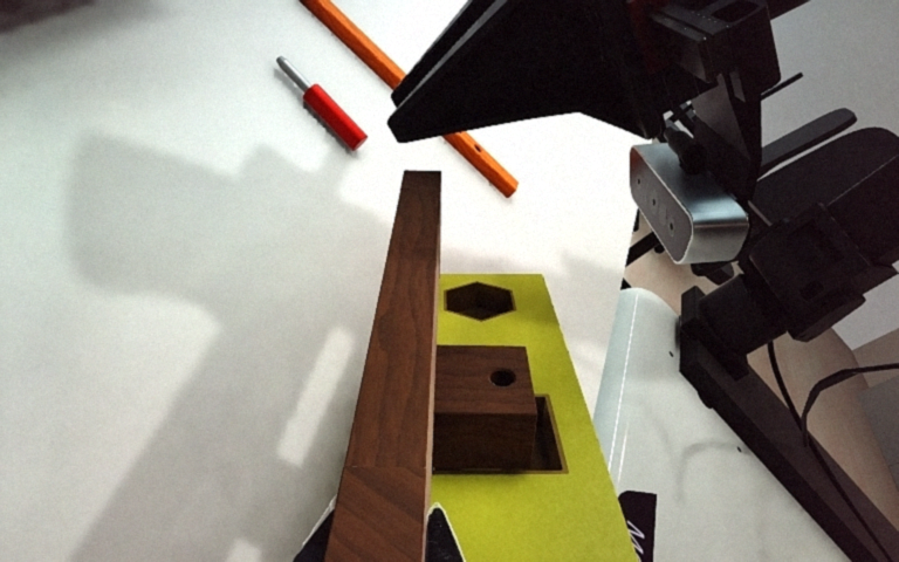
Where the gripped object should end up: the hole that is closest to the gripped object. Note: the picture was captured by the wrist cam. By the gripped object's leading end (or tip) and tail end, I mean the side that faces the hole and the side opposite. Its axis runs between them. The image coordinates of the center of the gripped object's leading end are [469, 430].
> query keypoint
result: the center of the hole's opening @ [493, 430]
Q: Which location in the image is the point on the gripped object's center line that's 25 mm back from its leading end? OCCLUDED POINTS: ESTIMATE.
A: [472, 361]
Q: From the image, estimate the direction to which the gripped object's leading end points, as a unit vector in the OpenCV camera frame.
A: [-0.02, 0.86, 0.52]
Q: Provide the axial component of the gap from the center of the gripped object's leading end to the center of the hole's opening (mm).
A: 3.0 mm
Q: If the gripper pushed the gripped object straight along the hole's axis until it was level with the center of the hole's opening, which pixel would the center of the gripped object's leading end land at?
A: [469, 438]
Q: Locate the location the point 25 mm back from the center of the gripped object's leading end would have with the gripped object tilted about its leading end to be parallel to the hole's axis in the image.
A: [471, 358]
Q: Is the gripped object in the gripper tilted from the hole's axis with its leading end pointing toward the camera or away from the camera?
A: Away
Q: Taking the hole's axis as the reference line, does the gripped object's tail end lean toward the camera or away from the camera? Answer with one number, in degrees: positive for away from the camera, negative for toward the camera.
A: -3
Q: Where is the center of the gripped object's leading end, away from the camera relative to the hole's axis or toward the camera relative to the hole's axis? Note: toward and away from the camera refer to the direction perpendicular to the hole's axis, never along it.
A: Toward
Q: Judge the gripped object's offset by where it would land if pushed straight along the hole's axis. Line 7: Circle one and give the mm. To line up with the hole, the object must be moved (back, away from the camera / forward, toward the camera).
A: Back, away from the camera, 3.7 mm
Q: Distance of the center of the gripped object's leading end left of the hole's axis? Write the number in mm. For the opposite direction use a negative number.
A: 7.0
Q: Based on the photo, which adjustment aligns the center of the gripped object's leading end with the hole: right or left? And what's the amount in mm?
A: Right, 7.0 mm
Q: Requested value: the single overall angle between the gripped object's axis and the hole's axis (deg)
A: 3 degrees
